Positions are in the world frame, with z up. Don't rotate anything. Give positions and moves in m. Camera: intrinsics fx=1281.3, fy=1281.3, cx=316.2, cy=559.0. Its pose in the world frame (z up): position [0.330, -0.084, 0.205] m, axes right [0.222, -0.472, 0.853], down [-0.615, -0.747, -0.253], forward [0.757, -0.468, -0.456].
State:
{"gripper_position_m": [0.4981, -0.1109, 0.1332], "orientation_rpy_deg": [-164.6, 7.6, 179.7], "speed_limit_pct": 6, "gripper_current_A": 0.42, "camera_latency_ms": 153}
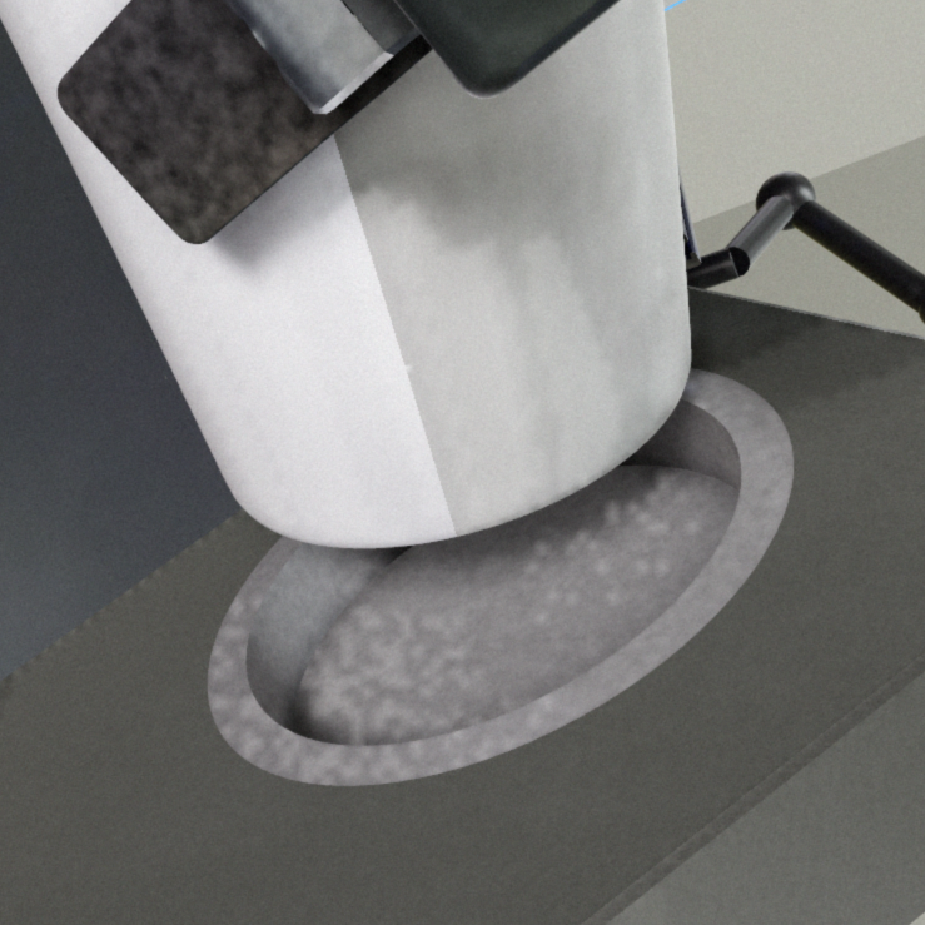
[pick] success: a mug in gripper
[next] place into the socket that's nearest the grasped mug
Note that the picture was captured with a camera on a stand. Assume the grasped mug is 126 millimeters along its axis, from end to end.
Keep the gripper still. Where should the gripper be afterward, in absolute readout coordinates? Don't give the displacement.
[0.4981, -0.1109, 0.1332]
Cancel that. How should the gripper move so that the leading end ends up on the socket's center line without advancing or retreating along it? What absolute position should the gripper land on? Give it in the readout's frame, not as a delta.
[0.4732, -0.1109, 0.1365]
